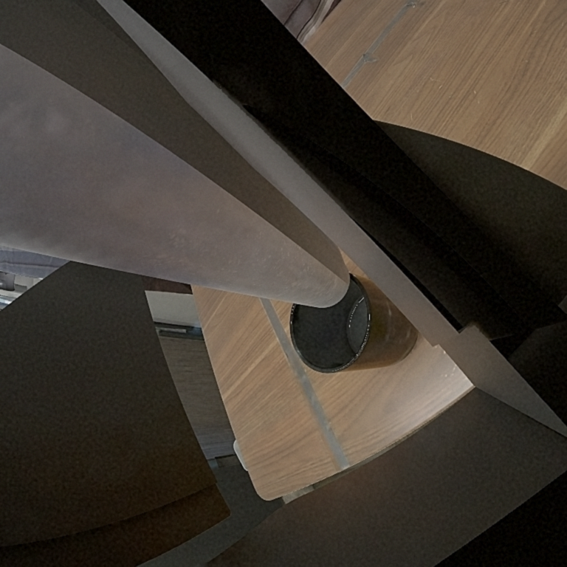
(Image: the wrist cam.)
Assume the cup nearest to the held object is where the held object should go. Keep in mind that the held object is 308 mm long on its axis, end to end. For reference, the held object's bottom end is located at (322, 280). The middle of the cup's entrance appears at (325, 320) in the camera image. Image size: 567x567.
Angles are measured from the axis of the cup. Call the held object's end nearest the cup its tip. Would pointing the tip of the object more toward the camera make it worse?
No
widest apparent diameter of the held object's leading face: 55 px
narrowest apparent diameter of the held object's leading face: 53 px
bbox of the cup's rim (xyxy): [291, 272, 366, 369]
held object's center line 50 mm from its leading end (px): (305, 269)
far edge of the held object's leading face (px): (297, 275)
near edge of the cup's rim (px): (365, 330)
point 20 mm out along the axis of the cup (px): (309, 318)
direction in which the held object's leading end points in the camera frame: [0.36, 0.13, 0.92]
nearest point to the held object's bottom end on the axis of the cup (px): (313, 318)
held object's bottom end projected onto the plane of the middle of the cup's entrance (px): (333, 283)
